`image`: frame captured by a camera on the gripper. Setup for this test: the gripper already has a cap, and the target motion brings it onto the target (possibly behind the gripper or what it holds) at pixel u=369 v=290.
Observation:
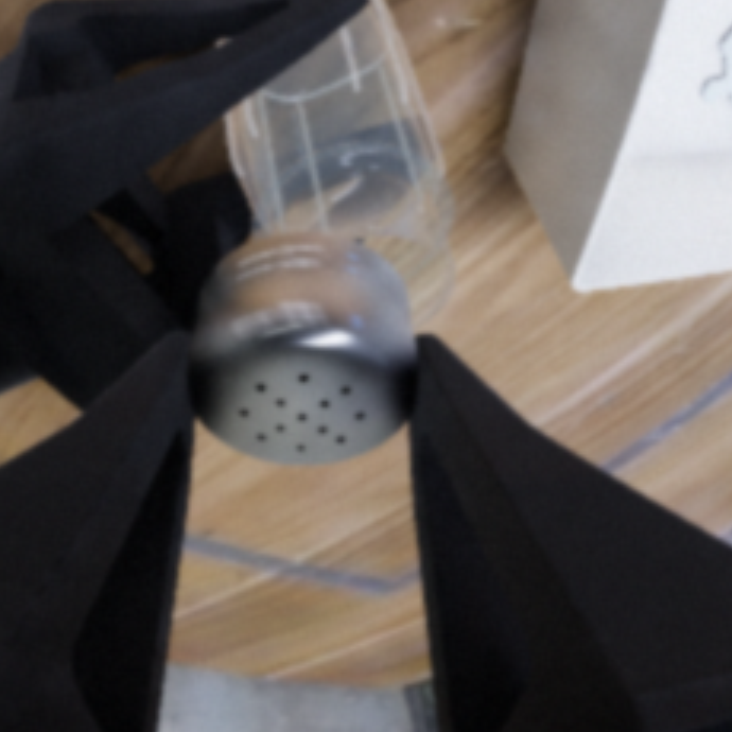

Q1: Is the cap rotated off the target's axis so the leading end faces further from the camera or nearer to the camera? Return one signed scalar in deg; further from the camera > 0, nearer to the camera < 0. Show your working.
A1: If it were straight, the cap would be seen about 49° from end-on
It's seen about 44° from end-on
Its back end leans 49 - 44 = 5° nearer to the camera, so its leading end points further from the camera
So: 5

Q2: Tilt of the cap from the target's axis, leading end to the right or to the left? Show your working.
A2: Leading end at [304, 313]
20 mm back along its center line: [302, 410]
If it were straight, that would be at [319, 417]
The difference has a component of 14.5 px to the left
At about 7.15 px/mm, that's 14.5 / 7.15 = 2.0 mm
Its back end leans asin(2.0 / 20) = 6° that way, so its leading end points to the right
So: right

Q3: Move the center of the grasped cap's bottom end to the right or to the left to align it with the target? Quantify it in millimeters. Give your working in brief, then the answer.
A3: Leading end at [304, 313], target at [369, 290]
Gap along the axis ≈ 5.6 mm
Pushed straight on, it lands at [300, 287]
Its miss has a component of 67.3 px to the left
Scale that way ≈ 6.07 px/mm
Offset = 67.3 / 6.07 = 11.1 mm
So: 11.1 mm right

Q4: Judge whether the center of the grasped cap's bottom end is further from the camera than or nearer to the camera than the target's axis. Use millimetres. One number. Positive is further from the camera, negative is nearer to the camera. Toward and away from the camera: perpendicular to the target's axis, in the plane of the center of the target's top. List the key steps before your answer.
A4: Leading end at [304, 313], target at [369, 290]
Gap along the axis ≈ 5.6 mm
Pushed straight on, it lands at [300, 287]
Its miss has a component of 14.5 px nearer to the camera
Scale that way ≈ 4.01 px/mm
Offset = 14.5 / 4.01 = 3.6 mm
So: -3.6
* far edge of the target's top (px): [377, 344]
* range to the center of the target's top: 13.1 cm
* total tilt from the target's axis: 8°
